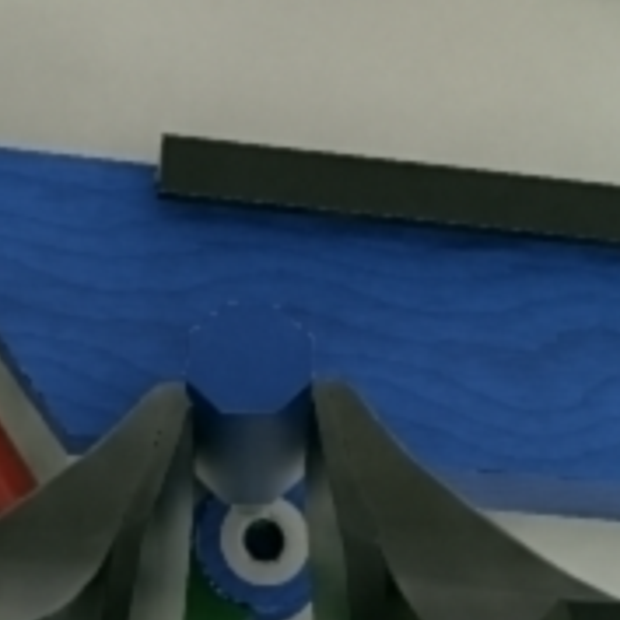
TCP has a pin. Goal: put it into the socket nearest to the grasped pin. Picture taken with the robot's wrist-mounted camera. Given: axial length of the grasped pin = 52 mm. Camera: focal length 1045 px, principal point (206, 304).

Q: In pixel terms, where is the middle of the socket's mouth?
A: (265, 539)

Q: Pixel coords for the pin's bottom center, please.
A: (249, 510)

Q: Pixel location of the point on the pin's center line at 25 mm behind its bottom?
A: (249, 448)

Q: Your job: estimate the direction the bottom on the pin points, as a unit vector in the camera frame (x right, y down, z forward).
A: [0.03, 0.54, 0.84]

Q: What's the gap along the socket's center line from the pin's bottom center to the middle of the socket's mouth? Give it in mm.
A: Can't tell exactly when looking along the axis: roughly 0 to 17 mm. A look from the side would help.

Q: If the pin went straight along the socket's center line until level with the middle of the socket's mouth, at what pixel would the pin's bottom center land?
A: (239, 523)

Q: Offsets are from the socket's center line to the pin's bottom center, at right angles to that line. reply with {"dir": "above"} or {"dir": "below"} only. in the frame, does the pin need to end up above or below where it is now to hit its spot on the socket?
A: {"dir": "below"}

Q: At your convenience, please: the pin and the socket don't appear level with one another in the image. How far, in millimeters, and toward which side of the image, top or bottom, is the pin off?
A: Toward the top, 2.7 mm

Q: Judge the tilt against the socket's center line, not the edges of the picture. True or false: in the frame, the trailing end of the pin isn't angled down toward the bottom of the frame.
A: True

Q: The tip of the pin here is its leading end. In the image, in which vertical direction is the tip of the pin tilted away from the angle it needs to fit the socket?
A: Down

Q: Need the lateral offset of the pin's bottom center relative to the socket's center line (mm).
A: 5.3
